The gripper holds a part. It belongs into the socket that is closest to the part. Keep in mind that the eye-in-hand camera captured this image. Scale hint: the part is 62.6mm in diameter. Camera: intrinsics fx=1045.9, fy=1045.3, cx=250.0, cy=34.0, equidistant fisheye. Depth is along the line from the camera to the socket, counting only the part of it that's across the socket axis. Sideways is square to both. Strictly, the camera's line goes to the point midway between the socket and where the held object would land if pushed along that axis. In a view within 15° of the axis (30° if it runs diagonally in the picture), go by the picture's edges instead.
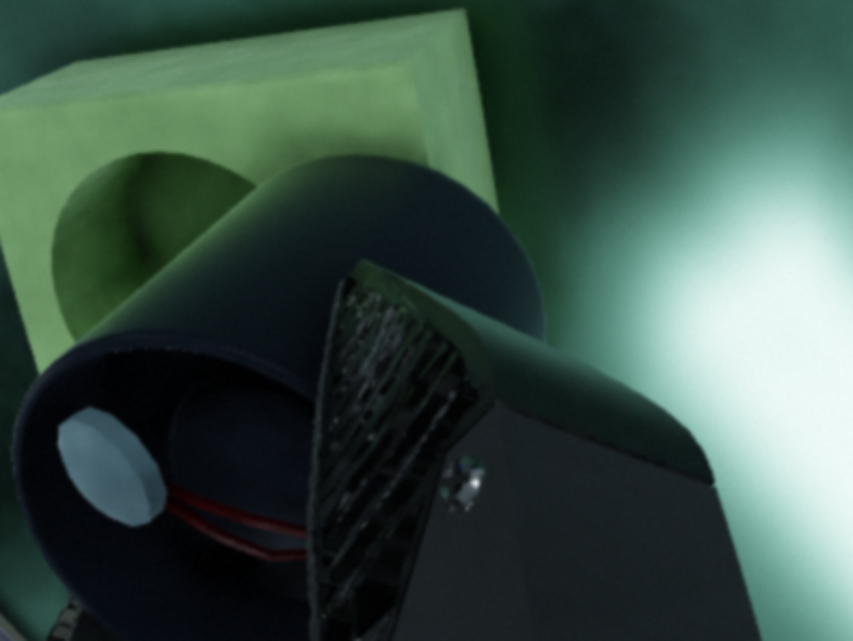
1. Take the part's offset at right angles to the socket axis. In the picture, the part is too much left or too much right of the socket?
Too much right
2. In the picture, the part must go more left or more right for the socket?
More left
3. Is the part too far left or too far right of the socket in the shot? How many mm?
Right, 28.8 mm
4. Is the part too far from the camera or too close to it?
Too close to the camera, by 29.8 mm.
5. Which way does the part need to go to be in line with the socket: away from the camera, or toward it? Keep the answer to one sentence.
It needs to go away from the camera.
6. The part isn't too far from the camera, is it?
No, it isn't.
